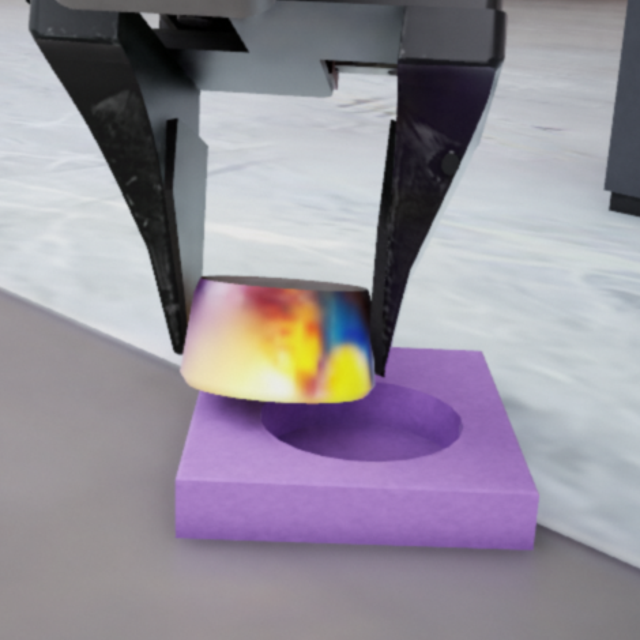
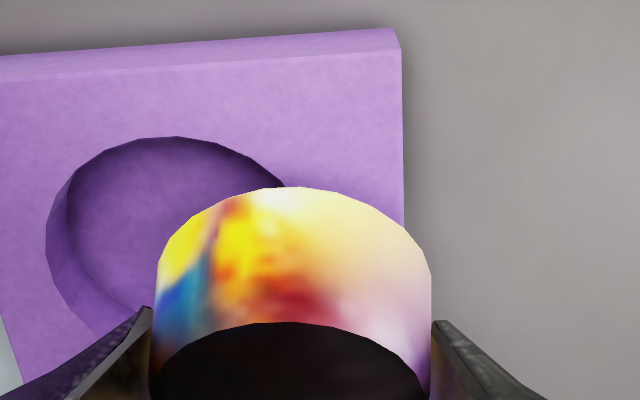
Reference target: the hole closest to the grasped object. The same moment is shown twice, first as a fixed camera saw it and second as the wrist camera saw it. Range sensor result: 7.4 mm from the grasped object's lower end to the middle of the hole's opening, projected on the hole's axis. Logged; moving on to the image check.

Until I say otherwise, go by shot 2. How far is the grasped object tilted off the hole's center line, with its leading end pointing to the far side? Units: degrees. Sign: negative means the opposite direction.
-13

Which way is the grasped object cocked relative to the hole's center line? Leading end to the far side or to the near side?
near side

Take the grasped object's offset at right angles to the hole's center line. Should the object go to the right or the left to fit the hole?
It should go to the left.

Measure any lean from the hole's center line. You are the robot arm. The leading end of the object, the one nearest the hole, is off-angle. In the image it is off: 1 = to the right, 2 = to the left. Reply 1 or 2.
2

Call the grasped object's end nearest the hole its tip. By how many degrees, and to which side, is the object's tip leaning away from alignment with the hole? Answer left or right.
2 degrees, left
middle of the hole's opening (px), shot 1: (361, 417)
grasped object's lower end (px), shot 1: (277, 386)
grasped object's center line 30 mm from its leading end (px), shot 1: (284, 282)
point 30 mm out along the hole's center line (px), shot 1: (367, 318)
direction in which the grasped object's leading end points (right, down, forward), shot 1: [-0.07, 0.99, 0.09]
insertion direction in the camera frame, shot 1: [-0.04, 0.95, 0.31]
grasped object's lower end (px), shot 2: (294, 282)
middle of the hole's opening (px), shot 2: (181, 260)
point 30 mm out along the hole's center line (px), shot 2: (153, 351)
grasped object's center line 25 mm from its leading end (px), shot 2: (289, 384)
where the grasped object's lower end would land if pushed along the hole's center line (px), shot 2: (295, 263)
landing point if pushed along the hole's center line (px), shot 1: (276, 410)

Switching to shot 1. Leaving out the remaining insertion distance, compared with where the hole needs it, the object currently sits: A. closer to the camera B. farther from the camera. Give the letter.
B
